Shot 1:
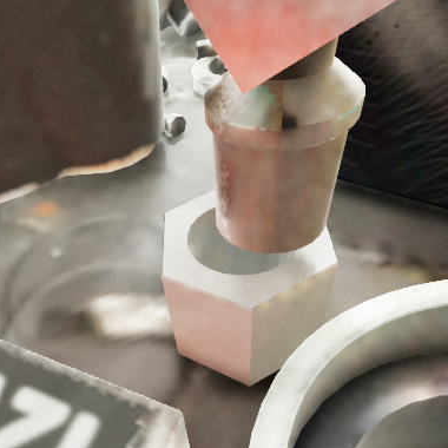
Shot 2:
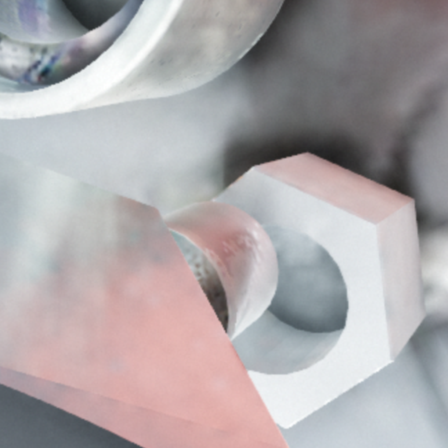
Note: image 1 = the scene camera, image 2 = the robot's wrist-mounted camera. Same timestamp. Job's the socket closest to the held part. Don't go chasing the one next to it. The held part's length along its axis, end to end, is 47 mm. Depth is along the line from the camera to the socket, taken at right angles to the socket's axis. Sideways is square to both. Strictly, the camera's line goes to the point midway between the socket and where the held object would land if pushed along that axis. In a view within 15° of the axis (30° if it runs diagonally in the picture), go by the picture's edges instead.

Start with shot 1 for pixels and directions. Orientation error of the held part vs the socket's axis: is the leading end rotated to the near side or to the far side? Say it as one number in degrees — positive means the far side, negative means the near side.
-2
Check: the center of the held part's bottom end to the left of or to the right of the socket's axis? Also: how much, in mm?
5.2 mm right
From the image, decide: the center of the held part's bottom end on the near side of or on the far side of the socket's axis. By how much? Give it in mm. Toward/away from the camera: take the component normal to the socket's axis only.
6.7 mm to the near side
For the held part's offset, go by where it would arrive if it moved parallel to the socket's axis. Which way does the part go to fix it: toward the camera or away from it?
Away from the camera, 6.7 mm.
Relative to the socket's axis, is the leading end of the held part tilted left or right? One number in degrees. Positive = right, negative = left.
-1
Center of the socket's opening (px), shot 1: (242, 235)
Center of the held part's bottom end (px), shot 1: (269, 217)
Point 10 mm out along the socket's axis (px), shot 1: (242, 198)
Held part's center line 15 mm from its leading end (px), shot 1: (276, 143)
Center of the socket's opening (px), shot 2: (269, 300)
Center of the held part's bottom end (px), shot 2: (212, 267)
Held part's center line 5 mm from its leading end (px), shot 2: (199, 274)
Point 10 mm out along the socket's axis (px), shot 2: (248, 314)
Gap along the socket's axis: 10.7 mm
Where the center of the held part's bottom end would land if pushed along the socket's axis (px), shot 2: (237, 255)
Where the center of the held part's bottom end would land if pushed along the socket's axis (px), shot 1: (266, 257)
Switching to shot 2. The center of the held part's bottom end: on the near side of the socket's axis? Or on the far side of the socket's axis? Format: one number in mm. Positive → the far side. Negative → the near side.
+0.9
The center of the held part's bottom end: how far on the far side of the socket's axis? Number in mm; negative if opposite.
+0.9
